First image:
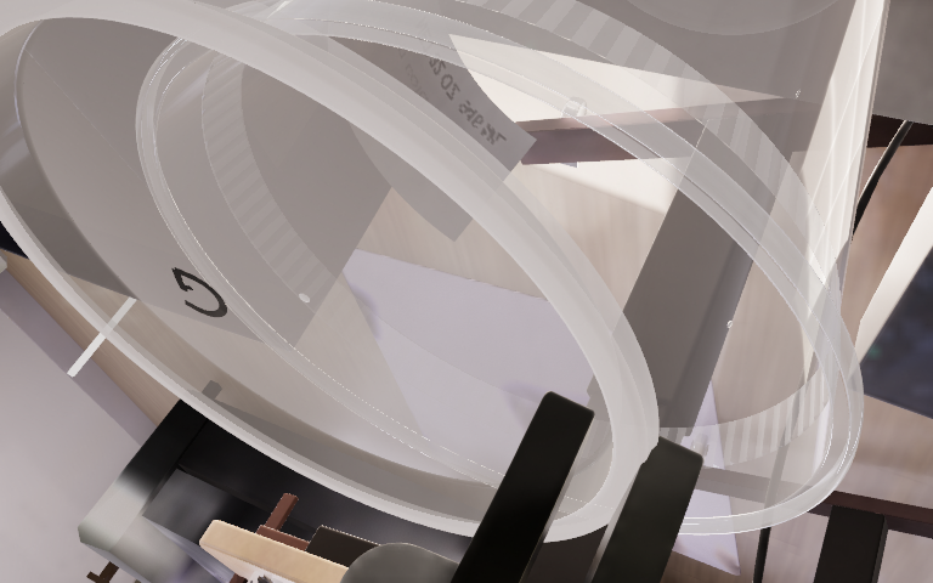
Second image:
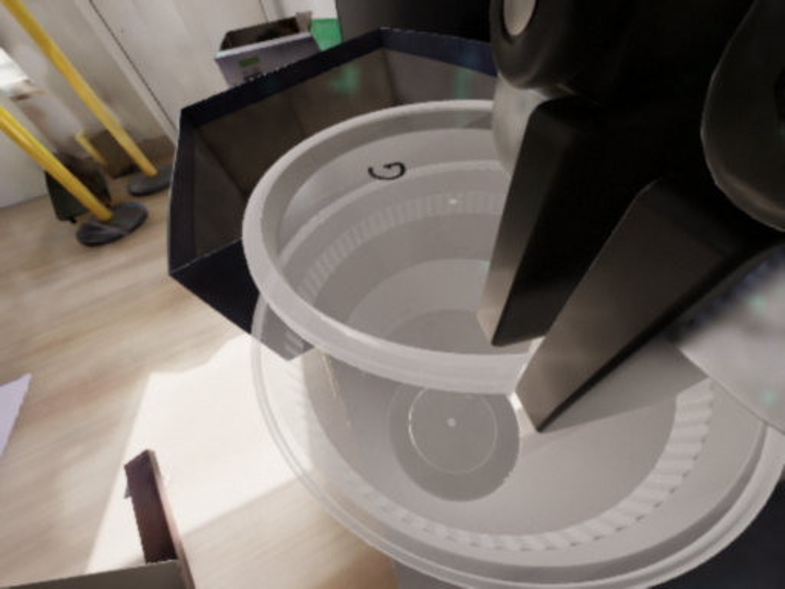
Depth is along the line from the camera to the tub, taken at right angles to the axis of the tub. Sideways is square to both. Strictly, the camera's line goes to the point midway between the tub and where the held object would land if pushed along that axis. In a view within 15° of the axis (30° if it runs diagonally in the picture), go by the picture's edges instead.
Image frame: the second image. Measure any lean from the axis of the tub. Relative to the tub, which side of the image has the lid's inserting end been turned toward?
Left

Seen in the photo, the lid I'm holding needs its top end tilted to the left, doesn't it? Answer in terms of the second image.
Yes

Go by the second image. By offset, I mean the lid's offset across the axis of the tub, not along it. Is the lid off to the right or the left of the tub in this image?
The left

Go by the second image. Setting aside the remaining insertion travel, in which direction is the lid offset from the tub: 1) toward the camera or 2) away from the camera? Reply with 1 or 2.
2

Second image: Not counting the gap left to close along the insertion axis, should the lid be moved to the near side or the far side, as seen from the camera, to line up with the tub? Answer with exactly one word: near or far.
near
